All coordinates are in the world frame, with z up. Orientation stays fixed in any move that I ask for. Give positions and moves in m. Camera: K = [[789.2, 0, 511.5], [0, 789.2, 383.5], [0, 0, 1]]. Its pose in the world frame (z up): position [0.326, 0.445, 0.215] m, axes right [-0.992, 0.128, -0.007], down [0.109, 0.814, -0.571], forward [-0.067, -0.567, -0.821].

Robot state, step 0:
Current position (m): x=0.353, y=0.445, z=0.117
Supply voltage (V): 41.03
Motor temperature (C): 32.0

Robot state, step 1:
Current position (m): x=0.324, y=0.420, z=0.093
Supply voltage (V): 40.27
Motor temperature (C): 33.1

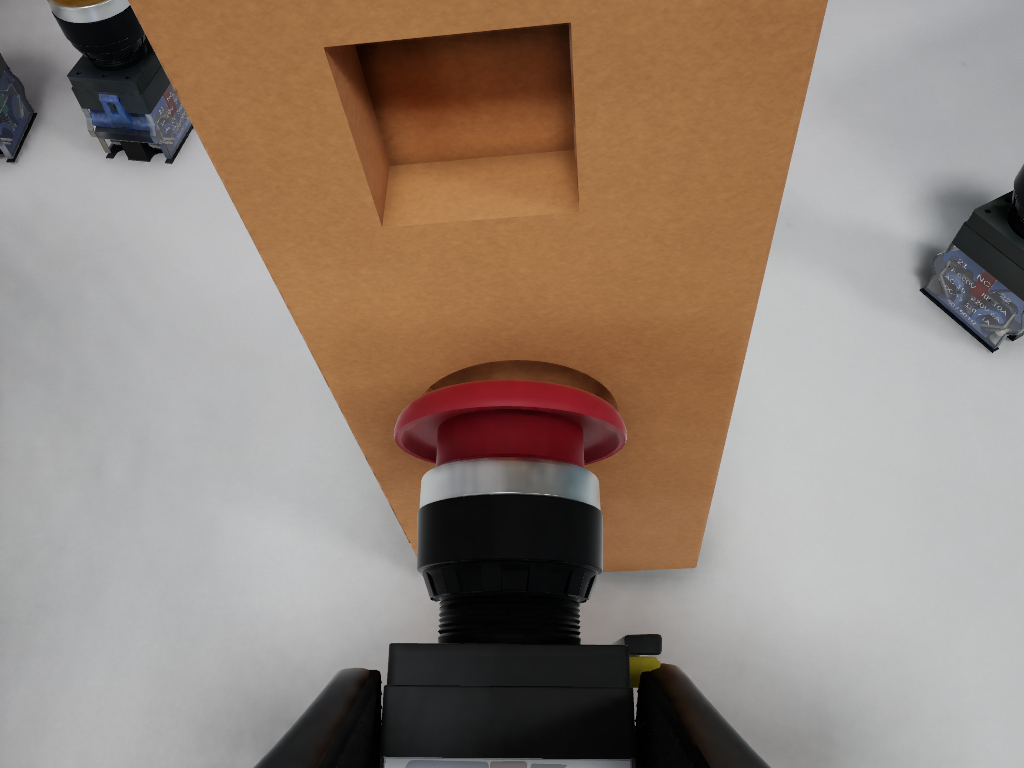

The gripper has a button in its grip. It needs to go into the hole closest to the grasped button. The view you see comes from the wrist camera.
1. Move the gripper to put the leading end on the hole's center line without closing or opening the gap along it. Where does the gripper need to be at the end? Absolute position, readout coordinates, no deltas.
x=0.323, y=0.420, z=0.074
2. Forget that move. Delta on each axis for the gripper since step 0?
x=-0.029, y=-0.025, z=-0.024
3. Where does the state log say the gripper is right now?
x=0.324, y=0.420, z=0.093
